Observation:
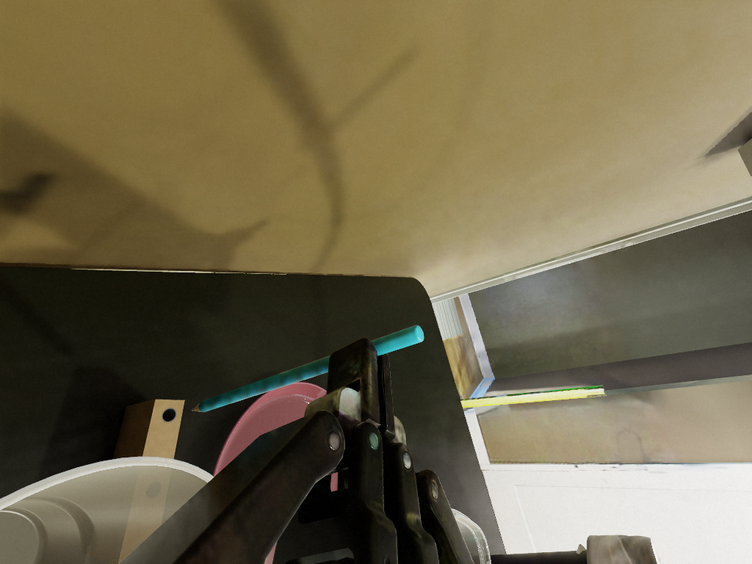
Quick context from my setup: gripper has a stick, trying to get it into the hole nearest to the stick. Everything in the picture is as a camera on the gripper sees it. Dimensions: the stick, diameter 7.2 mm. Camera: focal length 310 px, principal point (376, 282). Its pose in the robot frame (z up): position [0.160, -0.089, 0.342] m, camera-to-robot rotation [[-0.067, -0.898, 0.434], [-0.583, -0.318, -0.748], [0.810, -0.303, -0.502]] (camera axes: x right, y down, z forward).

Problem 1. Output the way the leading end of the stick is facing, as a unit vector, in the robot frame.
[-0.08, 0.01, -1.00]
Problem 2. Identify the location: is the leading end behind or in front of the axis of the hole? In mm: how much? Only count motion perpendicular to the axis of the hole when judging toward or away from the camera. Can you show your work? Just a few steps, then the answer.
Leading end at (192, 410), hole at (169, 415)
Gap along the axis ≈ 19.9 mm
Pushed straight in, it lands at (177, 413)
Its miss has a component of 8.4 px away from the viewer
Scale that way ≈ 1.6 px/mm
Offset = 8.4 / 1.6 = 5.2 mm
Answer: behind, 5.2 mm
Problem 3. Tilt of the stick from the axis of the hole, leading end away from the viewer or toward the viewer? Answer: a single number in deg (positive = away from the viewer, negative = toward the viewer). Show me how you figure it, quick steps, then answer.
If it were straight, the stick would be seen about 26° from end-on
It's seen about 28° from end-on
Its tail end leans 28 - 26 = 2° away from the viewer, so its leading end points toward the viewer
Answer: -2
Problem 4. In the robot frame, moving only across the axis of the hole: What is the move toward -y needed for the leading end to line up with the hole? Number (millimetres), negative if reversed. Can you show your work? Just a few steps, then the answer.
Move toward the bottom of the picture ≈ 0.4 mm, along [-0.98, -0.19, 0.00]
Move away from the viewer ≈ -5.3 mm, along [0.19, -0.98, 0.00]
y: 0.4 × -0.19 + -5.3 × -0.98 = 5.1 mm
Answer: -5.1
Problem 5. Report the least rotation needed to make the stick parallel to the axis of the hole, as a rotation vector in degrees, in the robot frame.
[0, -5, 0]
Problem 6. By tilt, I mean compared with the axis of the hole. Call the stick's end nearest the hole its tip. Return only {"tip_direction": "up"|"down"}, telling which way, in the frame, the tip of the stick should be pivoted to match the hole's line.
{"tip_direction": "up"}
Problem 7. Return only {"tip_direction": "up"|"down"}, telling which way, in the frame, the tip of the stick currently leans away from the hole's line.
{"tip_direction": "down"}
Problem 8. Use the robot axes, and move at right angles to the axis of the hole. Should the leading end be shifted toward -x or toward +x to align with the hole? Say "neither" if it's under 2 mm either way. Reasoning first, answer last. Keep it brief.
Move toward the bottom of the picture ≈ 0.4 mm, along [-0.98, -0.19, 0.00]
Move away from the viewer ≈ -5.3 mm, along [0.19, -0.98, 0.00]
x: 0.4 × -0.98 + -5.3 × 0.19 = -1.4 mm
Answer: neither
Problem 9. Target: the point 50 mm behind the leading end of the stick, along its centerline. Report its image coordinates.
(236, 395)
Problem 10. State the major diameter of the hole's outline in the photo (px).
14 px
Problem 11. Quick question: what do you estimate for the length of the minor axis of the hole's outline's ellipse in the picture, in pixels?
11 px
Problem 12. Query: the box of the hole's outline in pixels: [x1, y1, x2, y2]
[162, 408, 175, 421]
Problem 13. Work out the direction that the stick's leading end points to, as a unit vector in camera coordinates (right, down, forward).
[-0.81, 0.37, 0.46]
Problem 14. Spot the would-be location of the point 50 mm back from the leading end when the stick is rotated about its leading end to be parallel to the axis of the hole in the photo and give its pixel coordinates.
(235, 402)
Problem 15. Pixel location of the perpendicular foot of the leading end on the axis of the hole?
(183, 412)
